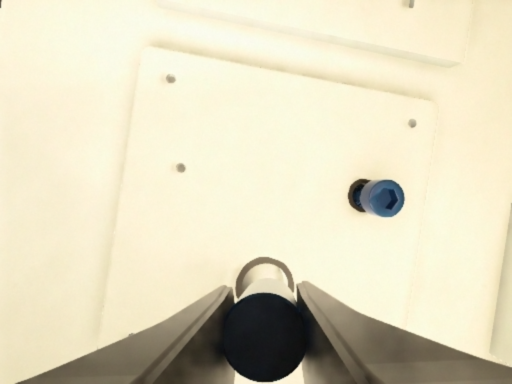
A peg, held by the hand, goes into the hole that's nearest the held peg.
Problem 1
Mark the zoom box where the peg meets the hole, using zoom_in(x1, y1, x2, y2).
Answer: zoom_in(140, 124, 400, 384)
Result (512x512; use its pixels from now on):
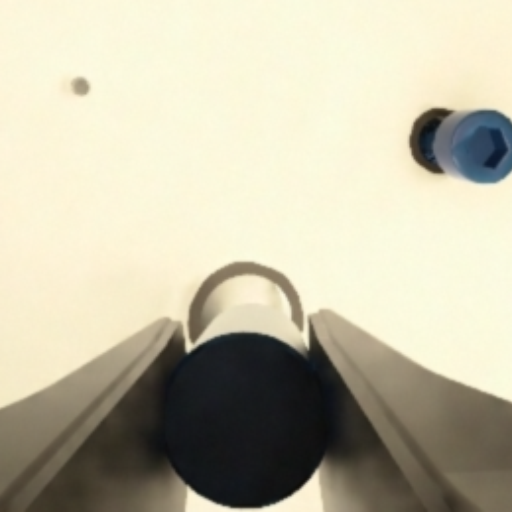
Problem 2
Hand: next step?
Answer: Tilt the peg's rear end 11.7° right and 9.0° toward the bottom of the picture, pivoting on its leading end. Move the peg 5.0 mm right and 2.2 mm toward the bottom of the picture. Then slide it straight in.
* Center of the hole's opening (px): (246, 321)
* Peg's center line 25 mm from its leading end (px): (249, 382)
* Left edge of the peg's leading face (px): (198, 359)
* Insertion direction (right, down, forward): [-0.16, -0.03, 0.99]
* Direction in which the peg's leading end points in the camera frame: [0.04, 0.13, 0.99]
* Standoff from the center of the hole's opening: 31.8 mm
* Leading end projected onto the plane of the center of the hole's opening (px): (219, 310)
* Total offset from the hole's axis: 5.5 mm
